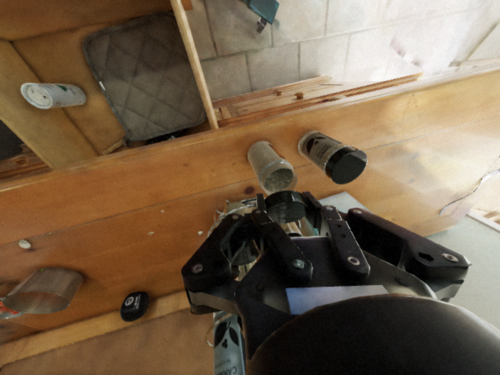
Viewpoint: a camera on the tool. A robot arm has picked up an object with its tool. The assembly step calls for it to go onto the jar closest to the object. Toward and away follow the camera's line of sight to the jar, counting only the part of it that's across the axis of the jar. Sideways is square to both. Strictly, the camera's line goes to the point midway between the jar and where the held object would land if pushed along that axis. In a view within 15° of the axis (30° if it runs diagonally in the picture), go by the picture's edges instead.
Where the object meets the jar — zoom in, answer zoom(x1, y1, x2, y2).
zoom(230, 140, 330, 240)
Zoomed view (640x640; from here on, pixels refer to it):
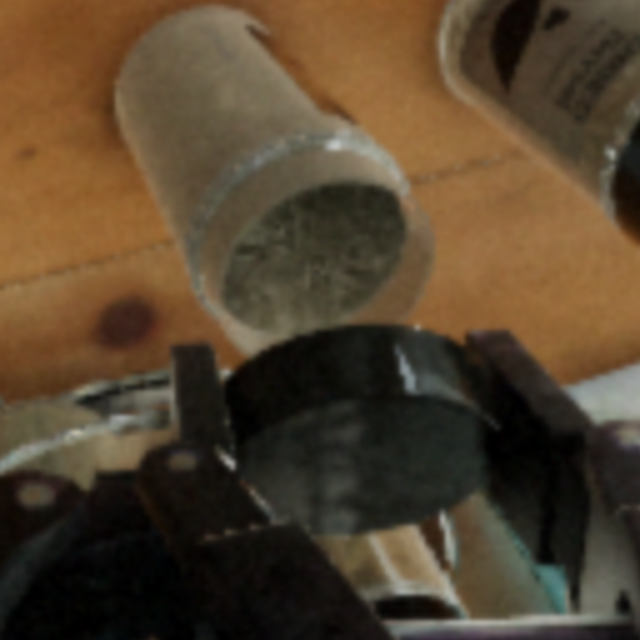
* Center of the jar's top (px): (326, 279)
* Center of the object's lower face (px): (345, 405)
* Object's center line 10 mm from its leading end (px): (355, 459)
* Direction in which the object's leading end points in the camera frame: [-0.02, -0.78, 0.63]
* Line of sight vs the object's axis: 58°
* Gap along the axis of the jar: 20.7 mm
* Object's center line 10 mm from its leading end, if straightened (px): (369, 446)
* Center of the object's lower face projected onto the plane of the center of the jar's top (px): (302, 332)
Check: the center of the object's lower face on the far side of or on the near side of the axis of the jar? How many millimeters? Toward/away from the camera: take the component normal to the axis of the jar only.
Far side, 7.6 mm
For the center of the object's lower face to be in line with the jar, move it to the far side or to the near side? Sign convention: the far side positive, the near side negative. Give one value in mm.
-7.6
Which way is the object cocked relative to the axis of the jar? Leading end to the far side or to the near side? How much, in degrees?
Near side, 10°
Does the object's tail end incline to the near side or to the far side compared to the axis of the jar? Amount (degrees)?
Far side, 10°
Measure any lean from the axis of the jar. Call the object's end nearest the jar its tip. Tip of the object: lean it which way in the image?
Left
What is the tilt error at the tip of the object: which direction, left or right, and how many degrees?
Right, 17°
